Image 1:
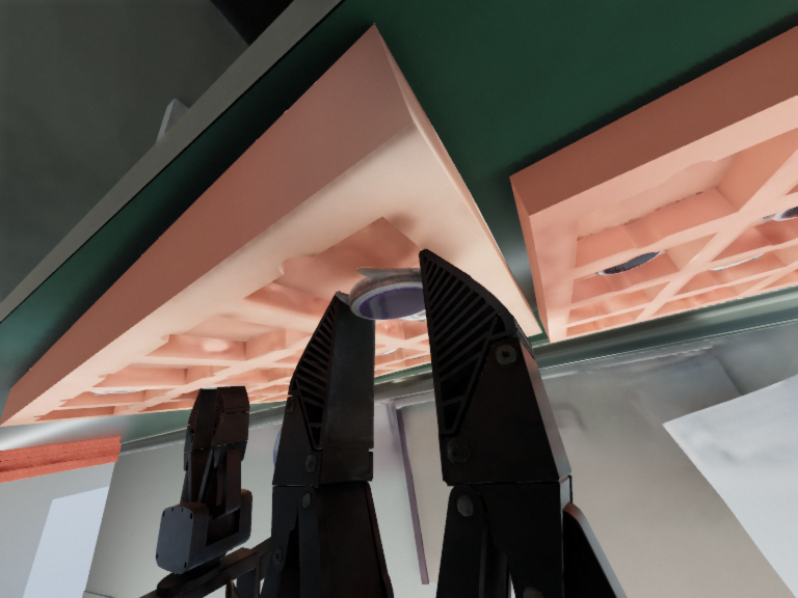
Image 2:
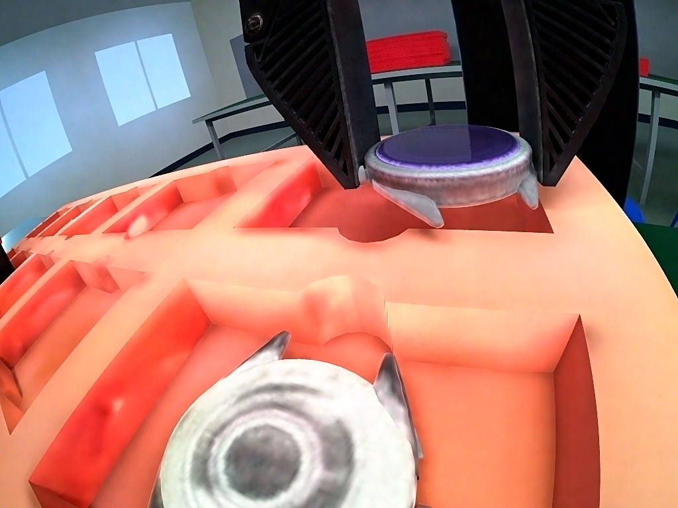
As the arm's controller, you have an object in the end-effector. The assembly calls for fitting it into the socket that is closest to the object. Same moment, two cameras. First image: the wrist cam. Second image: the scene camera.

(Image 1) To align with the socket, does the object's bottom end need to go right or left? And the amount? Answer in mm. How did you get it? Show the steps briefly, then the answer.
Leading end at (393, 285), socket at (351, 288)
Gap along the axis ≈ 2.6 mm
Pushed straight in, it lands at (393, 280)
Its miss has a component of 42.1 px right
Scale that way ≈ 2.15 px/mm
Offset = 42.1 / 2.15 = 19.6 mm
=> 19.6 mm left
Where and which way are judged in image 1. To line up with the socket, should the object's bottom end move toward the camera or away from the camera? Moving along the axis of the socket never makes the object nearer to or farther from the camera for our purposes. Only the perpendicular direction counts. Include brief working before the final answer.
Image 1: leading end at (393, 285), socket at (351, 288)
Image 2: leading end at (450, 179), socket at (392, 176)
Let g be the gap along the axis, d the offset away from image 1's camera, and s the offset to the right in image 1
s ≈ 19.6 mm
In image 1 it looks 0.3 mm out along the axis: 0.89 g + 0.45 d - 0.04 s = 0.3
In image 2 it looks 14.8 mm across the axis (right is positive): -0.76 d + 0.65 s = 14.8
Solving: g = 2.6 mm, d = -2.7 mm
=> away
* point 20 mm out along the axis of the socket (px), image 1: (355, 329)
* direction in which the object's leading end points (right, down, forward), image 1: [-0.17, -0.91, 0.39]
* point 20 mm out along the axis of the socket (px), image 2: (381, 111)
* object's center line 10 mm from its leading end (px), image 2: (447, 141)
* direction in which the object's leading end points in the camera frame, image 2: [0.22, 0.80, 0.55]
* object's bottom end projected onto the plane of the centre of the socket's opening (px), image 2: (450, 188)
